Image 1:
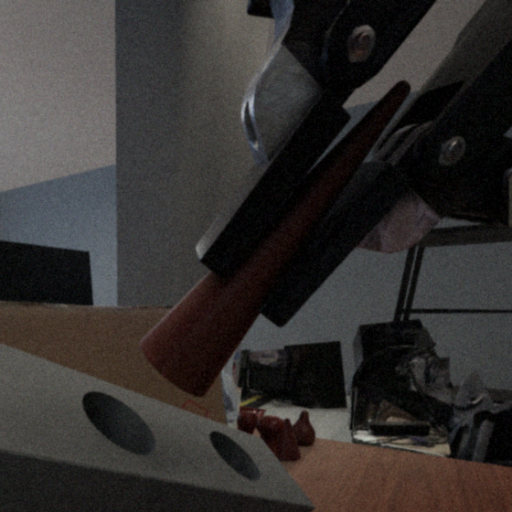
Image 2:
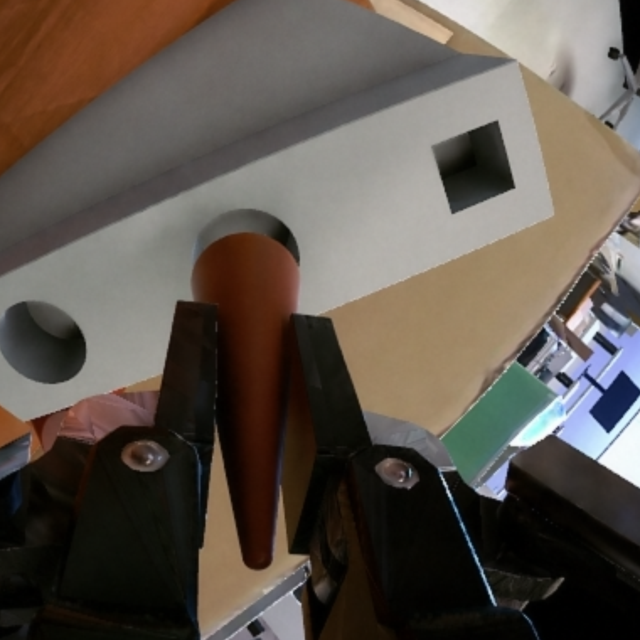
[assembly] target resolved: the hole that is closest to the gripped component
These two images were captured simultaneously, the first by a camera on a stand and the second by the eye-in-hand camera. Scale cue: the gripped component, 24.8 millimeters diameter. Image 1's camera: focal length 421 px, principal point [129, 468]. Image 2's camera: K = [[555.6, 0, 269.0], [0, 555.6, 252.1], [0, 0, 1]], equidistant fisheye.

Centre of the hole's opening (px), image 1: [120, 422]
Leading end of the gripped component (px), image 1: [173, 367]
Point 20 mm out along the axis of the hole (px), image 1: [156, 376]
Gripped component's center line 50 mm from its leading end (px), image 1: [307, 204]
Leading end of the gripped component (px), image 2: [245, 284]
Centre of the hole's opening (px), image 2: [245, 260]
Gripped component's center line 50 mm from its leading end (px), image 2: [251, 424]
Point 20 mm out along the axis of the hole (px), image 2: [246, 292]
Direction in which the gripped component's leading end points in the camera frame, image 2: [-0.05, -0.35, 0.93]
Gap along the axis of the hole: 26.7 mm
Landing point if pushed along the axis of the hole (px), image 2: [244, 242]
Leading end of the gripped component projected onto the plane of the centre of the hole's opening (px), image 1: [121, 431]
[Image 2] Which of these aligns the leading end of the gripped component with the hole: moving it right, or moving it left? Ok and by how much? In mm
Right, 0.2 mm
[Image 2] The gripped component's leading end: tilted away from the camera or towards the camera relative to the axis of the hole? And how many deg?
Away, 1 degree
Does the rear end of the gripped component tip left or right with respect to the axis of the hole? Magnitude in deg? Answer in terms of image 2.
0 degrees
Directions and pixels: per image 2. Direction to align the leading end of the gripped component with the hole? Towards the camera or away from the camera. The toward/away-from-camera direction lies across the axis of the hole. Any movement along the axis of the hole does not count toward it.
Away
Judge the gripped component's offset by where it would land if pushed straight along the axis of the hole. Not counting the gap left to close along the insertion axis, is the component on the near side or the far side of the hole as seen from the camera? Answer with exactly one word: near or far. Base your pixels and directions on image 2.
near
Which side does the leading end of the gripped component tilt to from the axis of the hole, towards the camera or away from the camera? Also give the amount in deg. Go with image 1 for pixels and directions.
Away, 1 degree
